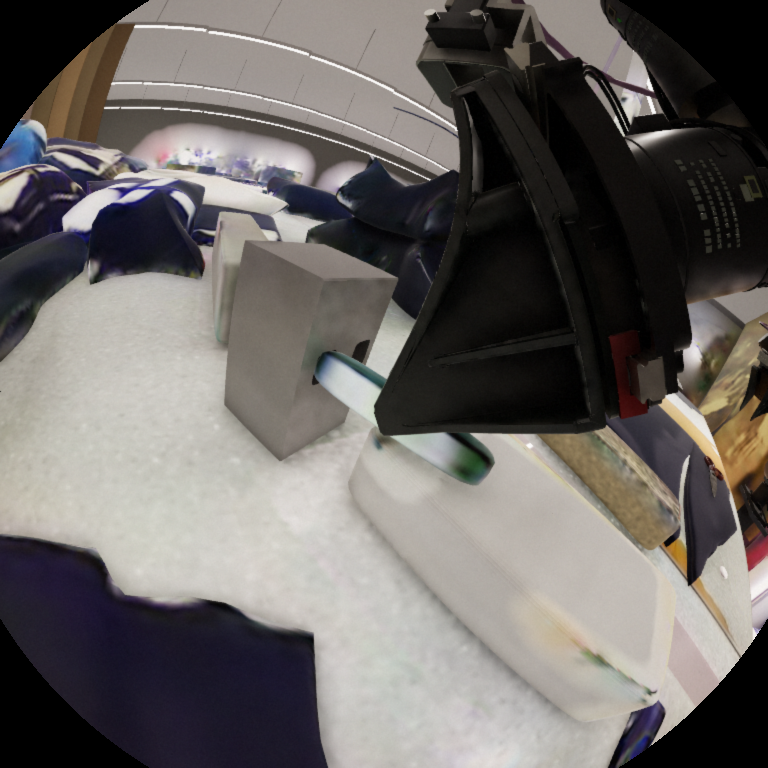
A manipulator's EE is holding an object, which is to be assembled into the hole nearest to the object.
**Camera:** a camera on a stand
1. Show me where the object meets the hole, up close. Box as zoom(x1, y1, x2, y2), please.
zoom(300, 290, 420, 410)
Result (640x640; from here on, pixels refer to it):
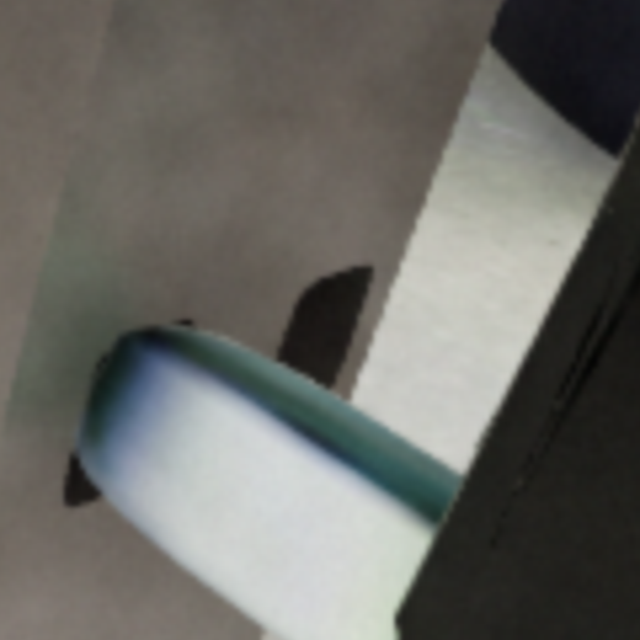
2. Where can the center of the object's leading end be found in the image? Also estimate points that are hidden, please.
[111, 378]
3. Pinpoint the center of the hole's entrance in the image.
[129, 414]
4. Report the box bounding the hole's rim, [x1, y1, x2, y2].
[54, 313, 205, 517]
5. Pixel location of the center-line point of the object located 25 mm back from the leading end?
[345, 539]
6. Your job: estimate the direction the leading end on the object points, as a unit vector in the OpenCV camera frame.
[-0.80, -0.53, 0.29]
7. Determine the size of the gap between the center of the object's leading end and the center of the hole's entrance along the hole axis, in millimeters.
1 mm
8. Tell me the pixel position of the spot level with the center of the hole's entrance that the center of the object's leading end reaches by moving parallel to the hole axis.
[101, 371]
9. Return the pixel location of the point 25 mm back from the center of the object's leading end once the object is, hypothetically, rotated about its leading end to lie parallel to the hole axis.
[340, 540]
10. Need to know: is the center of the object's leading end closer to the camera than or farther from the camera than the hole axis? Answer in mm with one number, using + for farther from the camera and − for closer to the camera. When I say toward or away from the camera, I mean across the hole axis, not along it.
-8
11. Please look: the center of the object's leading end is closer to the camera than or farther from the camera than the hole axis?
Closer
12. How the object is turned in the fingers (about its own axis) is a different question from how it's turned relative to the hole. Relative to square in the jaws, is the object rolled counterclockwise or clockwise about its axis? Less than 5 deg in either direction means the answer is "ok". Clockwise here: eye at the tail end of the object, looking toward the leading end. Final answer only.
Clockwise
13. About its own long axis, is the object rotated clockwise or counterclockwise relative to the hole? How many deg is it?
Clockwise, 16 deg
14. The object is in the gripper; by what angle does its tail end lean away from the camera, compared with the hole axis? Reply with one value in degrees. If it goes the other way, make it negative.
2
